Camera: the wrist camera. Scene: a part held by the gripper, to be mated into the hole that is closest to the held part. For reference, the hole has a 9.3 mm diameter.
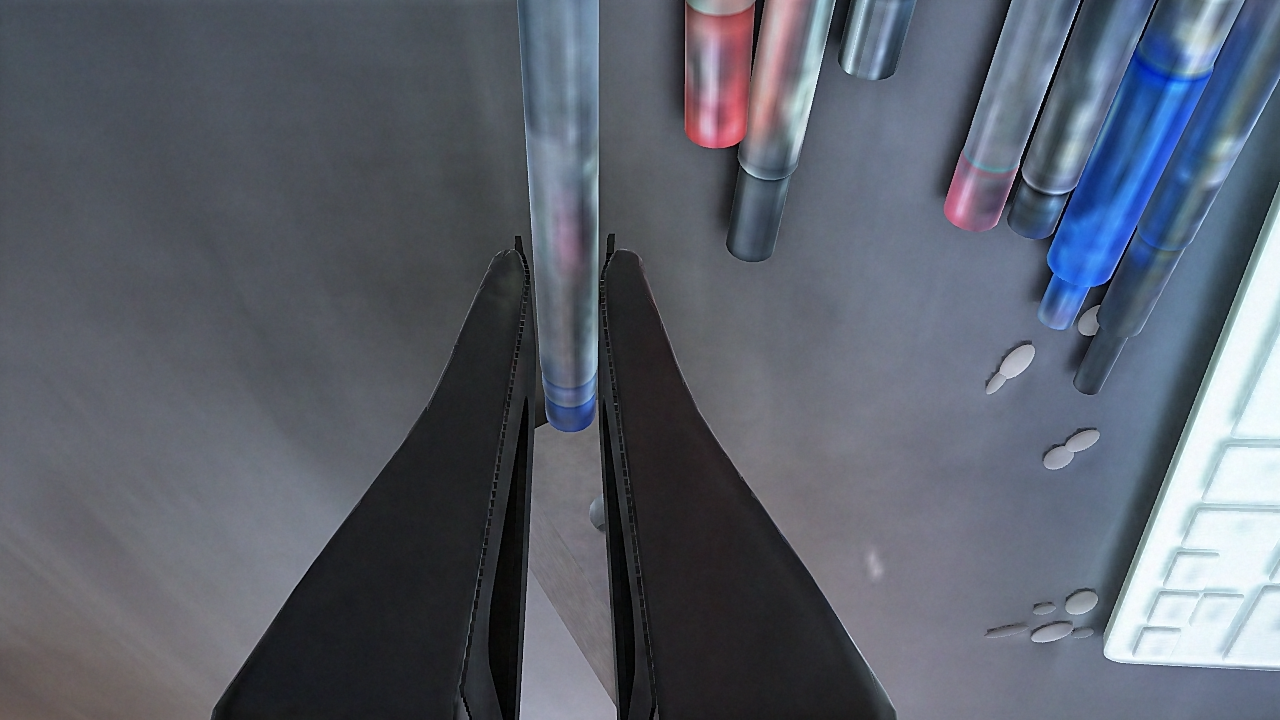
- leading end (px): [570, 414]
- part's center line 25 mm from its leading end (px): [567, 303]
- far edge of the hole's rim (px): [614, 490]
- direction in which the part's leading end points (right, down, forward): [-0.03, 0.64, 0.77]
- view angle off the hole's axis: 32°
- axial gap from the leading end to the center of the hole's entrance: 35 mm
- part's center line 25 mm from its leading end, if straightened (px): [567, 302]
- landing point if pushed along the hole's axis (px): [574, 534]
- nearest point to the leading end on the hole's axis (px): [617, 391]

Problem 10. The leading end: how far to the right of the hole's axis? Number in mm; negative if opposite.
-7

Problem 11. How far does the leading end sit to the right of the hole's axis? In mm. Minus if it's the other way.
-7

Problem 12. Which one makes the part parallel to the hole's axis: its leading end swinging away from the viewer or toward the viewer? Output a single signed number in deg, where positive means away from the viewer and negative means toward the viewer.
0

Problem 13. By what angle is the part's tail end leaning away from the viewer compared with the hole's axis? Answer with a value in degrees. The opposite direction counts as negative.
0

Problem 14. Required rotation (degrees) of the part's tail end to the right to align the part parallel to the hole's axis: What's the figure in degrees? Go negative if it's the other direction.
0

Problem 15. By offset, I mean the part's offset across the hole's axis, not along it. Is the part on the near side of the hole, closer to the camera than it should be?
Yes

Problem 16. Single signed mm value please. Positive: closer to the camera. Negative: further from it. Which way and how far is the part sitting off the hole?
5
